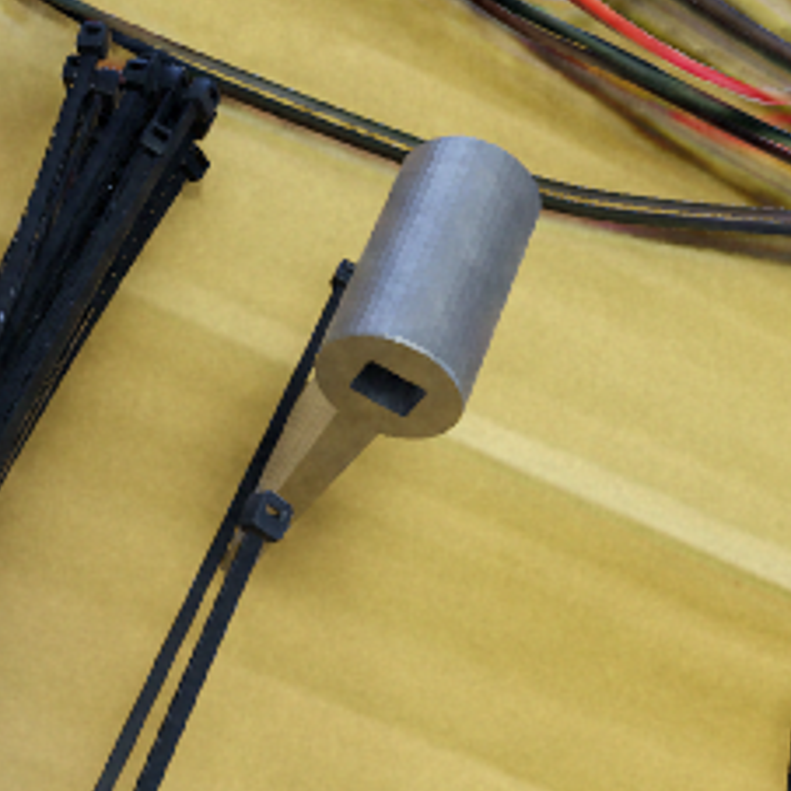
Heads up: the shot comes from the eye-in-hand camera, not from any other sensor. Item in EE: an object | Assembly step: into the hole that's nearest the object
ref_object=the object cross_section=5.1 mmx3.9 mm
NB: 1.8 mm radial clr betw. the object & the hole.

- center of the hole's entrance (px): (387, 389)
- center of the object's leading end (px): (273, 499)
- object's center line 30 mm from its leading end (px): (182, 712)
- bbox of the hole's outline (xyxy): [347, 359, 428, 418]
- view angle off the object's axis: 67°
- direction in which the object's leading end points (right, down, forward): [0.37, -0.87, 0.32]
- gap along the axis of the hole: 20.6 mm
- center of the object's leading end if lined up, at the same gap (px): (335, 514)
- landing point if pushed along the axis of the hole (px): (327, 376)
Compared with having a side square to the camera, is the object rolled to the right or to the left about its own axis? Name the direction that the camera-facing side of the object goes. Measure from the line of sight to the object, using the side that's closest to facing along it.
right
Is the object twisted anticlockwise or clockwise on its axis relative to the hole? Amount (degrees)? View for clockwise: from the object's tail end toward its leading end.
Can't tell exactly from this view: probably between 31° clockwise and 4° anticlockwise. I'd look again from closer, or from another side.
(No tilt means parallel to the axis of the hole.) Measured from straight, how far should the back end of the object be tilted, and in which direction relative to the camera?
8°, toward the camera
